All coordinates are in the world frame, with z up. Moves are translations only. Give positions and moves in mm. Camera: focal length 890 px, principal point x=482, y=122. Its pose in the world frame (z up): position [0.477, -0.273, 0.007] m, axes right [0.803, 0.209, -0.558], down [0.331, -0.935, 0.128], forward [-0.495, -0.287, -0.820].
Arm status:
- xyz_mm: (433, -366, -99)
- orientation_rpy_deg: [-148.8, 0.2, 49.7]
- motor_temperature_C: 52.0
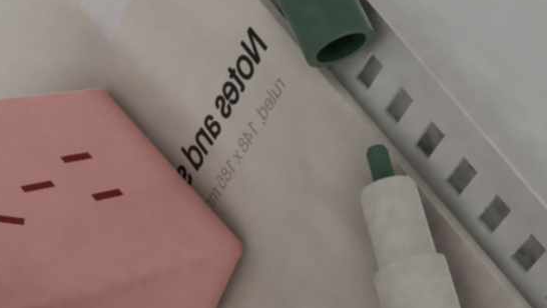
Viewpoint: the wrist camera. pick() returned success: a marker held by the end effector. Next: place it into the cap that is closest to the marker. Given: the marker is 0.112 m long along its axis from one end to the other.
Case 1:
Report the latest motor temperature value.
52.0 C
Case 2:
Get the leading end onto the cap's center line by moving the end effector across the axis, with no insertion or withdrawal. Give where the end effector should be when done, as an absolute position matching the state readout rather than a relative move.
(432, -368, -105)
